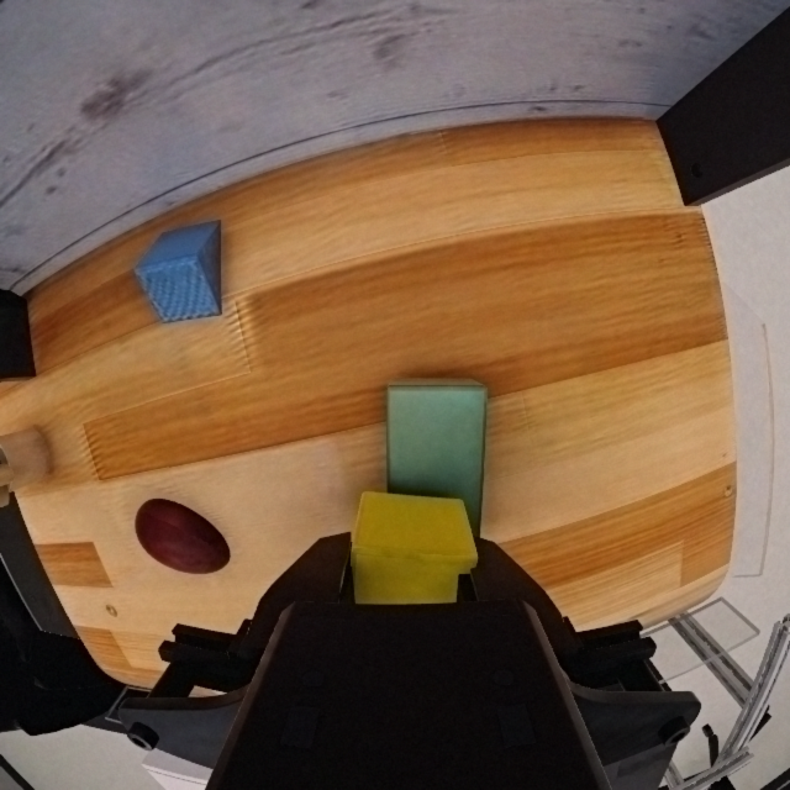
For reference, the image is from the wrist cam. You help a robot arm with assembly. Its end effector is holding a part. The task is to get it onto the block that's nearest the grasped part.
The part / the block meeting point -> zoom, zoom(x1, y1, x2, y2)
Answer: zoom(140, 250, 580, 690)
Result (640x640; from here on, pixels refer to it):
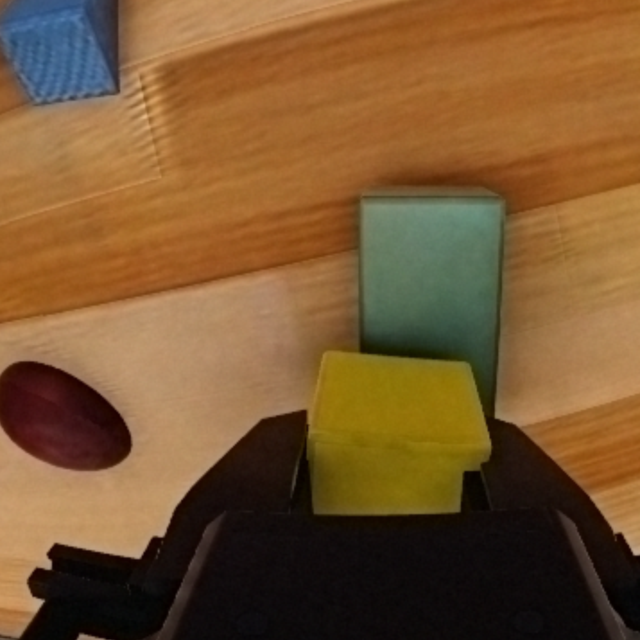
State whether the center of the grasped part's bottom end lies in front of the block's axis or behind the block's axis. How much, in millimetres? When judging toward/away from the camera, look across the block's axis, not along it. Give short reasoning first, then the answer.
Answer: Leading end at (389, 415), block at (430, 343)
Gap along the axis ≈ 4.3 mm
Pushed straight on, it lands at (389, 406)
Its miss has a component of 59.4 px away from the viewer
Scale that way ≈ 4.34 px/mm
Offset = 59.4 / 4.34 = 13.7 mm
Answer: 13.7 mm behind
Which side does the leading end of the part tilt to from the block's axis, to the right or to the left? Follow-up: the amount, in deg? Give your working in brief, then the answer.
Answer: Leading end at (389, 415)
20 mm back along its center line: (390, 477)
If it were straight, that would be at (389, 465)
The difference has a component of 0.2 px to the right
At about 5.65 px/mm, that's 0.2 / 5.65 = 0.0 mm
Its rear end leans asin(0.0 / 20) = 0° that way
Answer: 0°
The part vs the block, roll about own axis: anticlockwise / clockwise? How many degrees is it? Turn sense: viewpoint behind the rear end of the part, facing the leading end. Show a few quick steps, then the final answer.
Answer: Across its leading end, its midline runs from (319, 409) to (458, 420)
Matched to the block, that would run from (319, 414) to (459, 414)
So it's rolled about 6° clockwise
Answer: 6° clockwise
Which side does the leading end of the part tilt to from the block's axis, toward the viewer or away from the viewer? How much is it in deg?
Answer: 8° toward
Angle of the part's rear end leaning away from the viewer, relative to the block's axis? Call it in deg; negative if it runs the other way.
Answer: 8
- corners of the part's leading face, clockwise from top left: (323, 346), (470, 359), (447, 473), (316, 463)
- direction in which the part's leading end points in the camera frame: [0.02, -0.25, 0.97]
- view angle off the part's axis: 35°
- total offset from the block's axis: 16.7 mm
